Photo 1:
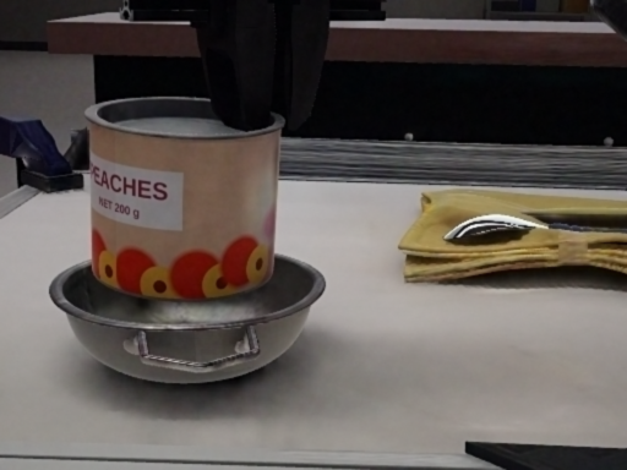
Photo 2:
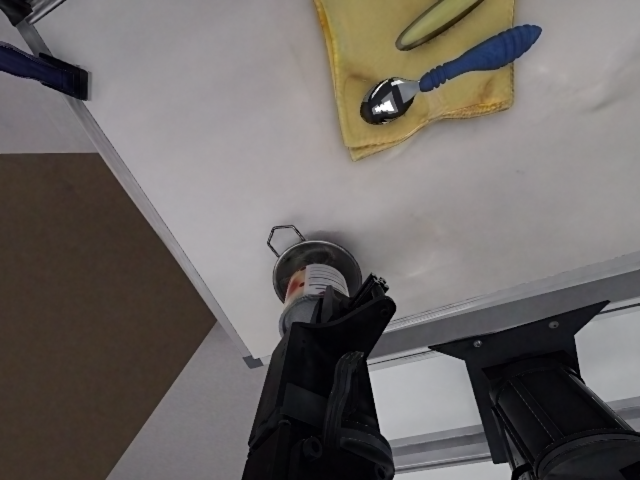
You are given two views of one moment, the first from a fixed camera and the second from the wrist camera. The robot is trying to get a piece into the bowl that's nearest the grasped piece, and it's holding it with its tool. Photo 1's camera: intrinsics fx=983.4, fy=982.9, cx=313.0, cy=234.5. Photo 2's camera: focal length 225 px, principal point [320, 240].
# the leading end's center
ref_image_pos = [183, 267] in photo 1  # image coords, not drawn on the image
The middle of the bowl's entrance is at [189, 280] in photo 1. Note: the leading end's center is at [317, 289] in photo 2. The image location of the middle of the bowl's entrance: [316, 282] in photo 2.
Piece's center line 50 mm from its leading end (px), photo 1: [186, 130]
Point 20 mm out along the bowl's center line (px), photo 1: [188, 227]
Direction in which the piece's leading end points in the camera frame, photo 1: [-0.06, 0.95, 0.32]
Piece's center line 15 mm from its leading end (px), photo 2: [317, 298]
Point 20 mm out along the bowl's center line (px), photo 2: [315, 292]
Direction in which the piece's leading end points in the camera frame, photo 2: [-0.01, -0.38, 0.93]
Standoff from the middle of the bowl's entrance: 6.4 mm
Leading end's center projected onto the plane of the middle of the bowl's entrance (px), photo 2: [317, 286]
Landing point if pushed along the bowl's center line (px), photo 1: [184, 285]
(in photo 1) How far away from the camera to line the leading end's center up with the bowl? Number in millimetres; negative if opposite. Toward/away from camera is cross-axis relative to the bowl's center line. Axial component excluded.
4.9
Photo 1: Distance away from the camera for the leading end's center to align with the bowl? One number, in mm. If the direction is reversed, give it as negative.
4.9
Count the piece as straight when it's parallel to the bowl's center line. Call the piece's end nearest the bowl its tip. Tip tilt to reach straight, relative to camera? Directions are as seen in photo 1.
3.7° toward the camera.
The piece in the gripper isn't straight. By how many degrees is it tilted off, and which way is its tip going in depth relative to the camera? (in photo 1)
3.7°, tip away from the camera
